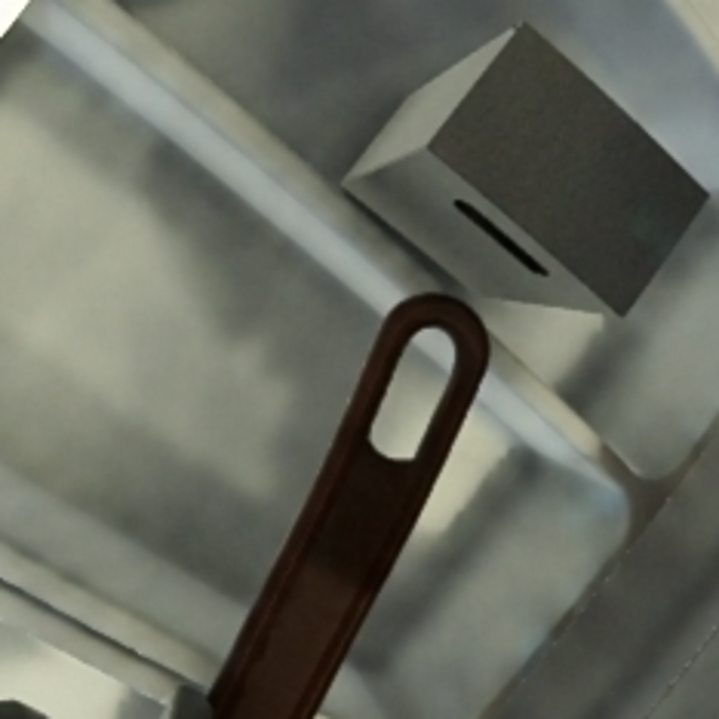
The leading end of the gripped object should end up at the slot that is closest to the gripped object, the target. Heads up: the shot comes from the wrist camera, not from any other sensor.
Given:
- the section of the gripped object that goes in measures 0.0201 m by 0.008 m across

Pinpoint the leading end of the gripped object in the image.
(456, 297)

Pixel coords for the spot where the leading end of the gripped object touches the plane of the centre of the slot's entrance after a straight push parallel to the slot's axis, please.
(504, 233)

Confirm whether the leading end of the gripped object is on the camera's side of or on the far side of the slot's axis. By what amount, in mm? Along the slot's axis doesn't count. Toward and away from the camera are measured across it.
Unclear from this view: somewhere between 11.0 mm to the camera's side and 0.0 mm. A closer look or another angle would help.

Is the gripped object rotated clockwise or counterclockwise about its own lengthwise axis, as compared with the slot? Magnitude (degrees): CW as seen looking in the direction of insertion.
Counterclockwise, 5°

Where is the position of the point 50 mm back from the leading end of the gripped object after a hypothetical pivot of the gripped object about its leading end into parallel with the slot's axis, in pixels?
(279, 527)

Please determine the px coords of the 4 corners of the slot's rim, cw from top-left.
(448, 201), (463, 198), (555, 277), (535, 275)

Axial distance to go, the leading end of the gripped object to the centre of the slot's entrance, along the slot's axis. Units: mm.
14.2 mm

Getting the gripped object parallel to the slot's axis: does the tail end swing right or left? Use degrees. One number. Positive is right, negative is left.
-13

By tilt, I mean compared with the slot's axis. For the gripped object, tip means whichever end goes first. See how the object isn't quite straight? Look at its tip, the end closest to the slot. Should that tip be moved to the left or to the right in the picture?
Right

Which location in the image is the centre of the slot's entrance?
(501, 238)

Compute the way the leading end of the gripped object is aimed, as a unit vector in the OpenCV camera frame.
[0.42, -0.91, -0.05]
